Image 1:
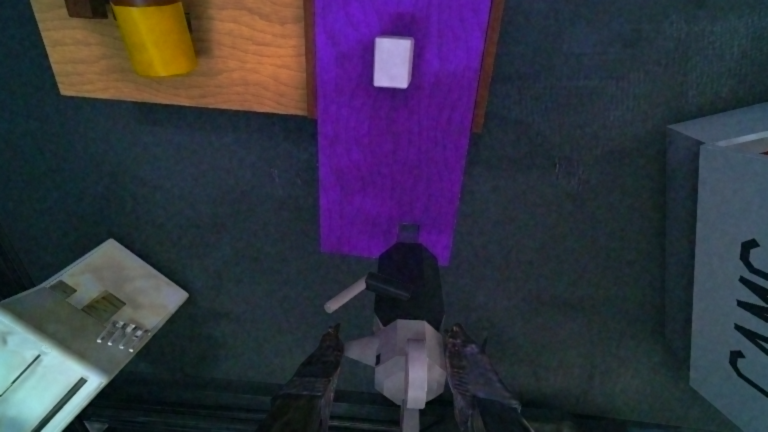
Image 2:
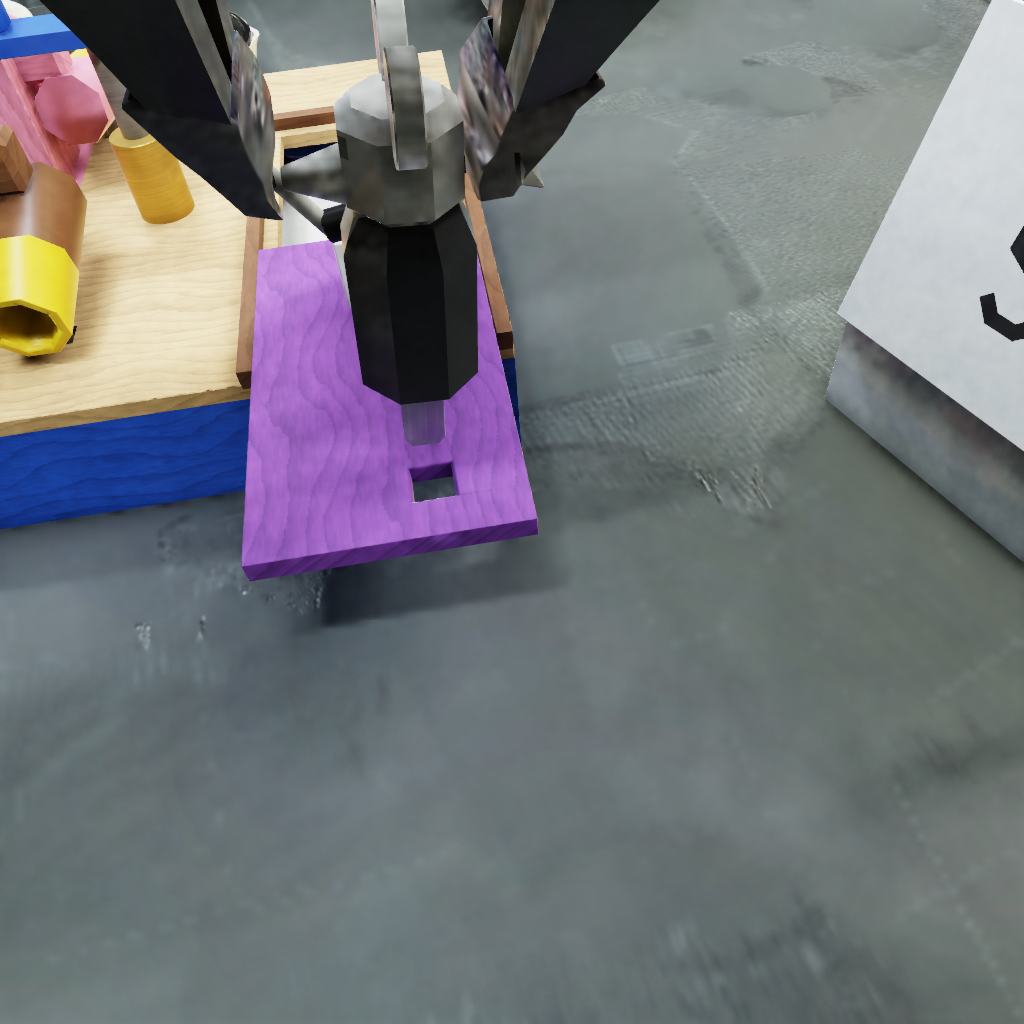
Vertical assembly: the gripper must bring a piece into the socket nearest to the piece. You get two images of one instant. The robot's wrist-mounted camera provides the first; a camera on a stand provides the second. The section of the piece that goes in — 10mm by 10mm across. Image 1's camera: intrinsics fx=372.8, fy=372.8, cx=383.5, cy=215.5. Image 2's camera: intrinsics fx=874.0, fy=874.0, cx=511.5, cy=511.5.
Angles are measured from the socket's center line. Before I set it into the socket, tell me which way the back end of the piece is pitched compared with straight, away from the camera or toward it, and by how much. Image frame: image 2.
Toward the camera by 3°
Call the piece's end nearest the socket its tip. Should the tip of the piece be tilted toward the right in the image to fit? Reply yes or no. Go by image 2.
yes
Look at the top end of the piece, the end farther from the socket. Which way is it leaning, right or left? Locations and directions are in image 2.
Right
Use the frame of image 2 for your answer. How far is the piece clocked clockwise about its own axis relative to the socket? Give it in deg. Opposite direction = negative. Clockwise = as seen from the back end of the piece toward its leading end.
-1
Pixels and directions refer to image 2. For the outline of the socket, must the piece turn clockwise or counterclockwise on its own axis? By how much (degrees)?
Clockwise, 1°
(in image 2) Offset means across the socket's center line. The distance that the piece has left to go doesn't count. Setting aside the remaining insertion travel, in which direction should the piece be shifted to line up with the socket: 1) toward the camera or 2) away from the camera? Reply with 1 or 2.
1
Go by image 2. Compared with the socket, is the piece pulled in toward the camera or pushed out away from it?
Pushed out
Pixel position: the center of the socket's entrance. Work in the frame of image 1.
[407, 233]
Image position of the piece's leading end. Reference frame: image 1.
[406, 237]
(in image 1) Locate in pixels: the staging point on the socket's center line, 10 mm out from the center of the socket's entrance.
[406, 243]
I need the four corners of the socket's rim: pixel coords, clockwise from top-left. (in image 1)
[397, 223], [419, 225], [417, 244], [395, 241]
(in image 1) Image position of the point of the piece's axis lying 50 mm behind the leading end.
[408, 306]
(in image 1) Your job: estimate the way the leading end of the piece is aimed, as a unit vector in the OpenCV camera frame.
[0.04, -0.49, 0.87]
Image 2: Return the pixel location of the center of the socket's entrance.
[432, 480]
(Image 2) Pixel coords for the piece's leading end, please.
[424, 434]
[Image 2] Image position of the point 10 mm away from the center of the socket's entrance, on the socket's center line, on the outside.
[426, 454]
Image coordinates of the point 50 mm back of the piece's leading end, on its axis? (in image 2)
[410, 268]
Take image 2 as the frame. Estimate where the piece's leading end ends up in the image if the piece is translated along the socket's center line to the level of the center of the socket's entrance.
[430, 467]
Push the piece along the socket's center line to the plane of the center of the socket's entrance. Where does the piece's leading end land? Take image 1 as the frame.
[408, 226]
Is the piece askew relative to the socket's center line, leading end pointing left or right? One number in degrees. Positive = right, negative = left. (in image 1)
-5
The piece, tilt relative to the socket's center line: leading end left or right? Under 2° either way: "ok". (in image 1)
Left
